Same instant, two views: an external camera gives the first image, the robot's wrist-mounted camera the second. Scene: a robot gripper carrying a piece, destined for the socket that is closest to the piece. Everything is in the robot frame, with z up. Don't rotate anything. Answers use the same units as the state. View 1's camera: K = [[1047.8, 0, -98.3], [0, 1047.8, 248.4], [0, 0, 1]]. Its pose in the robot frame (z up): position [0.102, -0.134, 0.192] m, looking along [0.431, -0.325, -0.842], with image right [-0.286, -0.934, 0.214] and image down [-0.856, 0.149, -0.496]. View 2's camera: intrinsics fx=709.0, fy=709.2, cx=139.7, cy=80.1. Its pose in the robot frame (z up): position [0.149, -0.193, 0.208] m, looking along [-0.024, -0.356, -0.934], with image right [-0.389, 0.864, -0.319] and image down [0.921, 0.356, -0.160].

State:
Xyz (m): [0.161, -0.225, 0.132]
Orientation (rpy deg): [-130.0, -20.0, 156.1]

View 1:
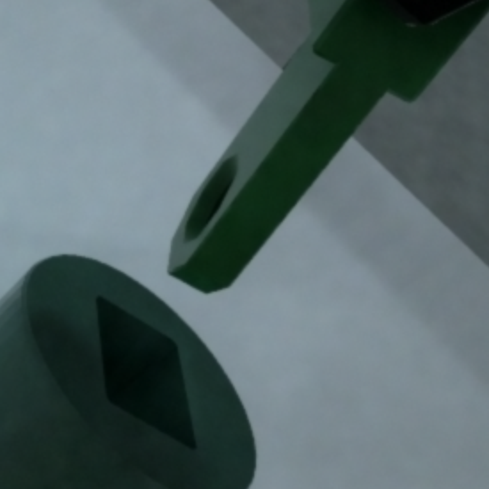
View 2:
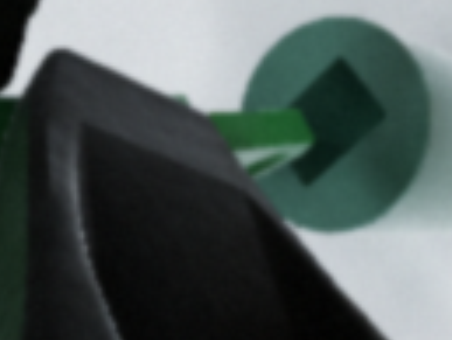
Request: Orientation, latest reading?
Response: [-130.0, -20.0, 156.1]
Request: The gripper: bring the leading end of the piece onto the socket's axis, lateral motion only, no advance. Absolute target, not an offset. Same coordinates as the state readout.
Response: [0.155, -0.227, 0.132]
